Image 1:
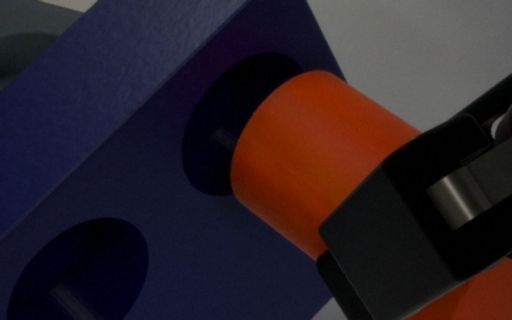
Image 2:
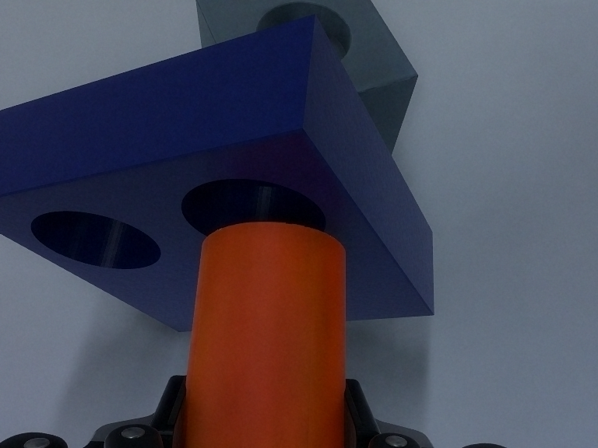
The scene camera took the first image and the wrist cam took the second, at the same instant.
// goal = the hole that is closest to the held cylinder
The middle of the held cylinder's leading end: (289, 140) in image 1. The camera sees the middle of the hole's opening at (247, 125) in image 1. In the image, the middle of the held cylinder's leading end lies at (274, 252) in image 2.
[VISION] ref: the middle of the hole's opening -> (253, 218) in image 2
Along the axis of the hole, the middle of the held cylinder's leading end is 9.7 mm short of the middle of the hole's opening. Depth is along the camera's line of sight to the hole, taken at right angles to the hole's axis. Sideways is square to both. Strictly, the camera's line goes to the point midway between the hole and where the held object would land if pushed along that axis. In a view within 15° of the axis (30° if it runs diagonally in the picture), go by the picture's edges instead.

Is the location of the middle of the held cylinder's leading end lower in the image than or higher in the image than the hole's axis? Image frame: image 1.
higher

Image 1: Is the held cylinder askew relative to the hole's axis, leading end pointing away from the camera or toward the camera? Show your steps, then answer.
If it were straight, the held cylinder would be seen about 53° from end-on
It's seen about 57° from end-on
Its rear end leans 57 - 53 = 4° away from the camera, so its leading end points toward the camera
Answer: toward

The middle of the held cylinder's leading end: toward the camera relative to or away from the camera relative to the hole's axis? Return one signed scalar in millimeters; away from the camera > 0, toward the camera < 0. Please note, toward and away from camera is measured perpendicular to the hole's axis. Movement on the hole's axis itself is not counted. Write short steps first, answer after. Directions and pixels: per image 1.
Image 1: leading end at (289, 140), hole at (247, 125)
Image 2: leading end at (274, 252), hole at (253, 218)
Let g be the gap along the axis, d the offset away from image 1's camera, and s the offset downward in image 1
s ≈ -3.8 mm
In image 1 it looks 12.1 mm out along the axis: 0.78 g + 0.63 d = 12.1
In image 2 it looks 7.9 mm across the axis (right is positive): 0.74 d - 0.68 s = 7.9
Solving: g = 9.7 mm, d = 7.2 mm
Answer: 7.2
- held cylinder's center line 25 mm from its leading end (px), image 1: (350, 184)
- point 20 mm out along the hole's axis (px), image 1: (292, 159)
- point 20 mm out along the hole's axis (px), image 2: (245, 275)
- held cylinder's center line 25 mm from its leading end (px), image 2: (269, 329)
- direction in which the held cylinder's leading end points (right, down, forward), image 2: [0.04, -0.90, 0.43]
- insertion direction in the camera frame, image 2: [0.09, -0.87, 0.48]
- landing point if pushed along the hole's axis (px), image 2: (277, 225)
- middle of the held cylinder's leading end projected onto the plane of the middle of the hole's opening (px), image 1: (267, 124)

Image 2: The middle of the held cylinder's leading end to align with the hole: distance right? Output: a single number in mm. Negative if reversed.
-7.9

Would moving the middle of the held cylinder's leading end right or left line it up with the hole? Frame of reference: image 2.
left
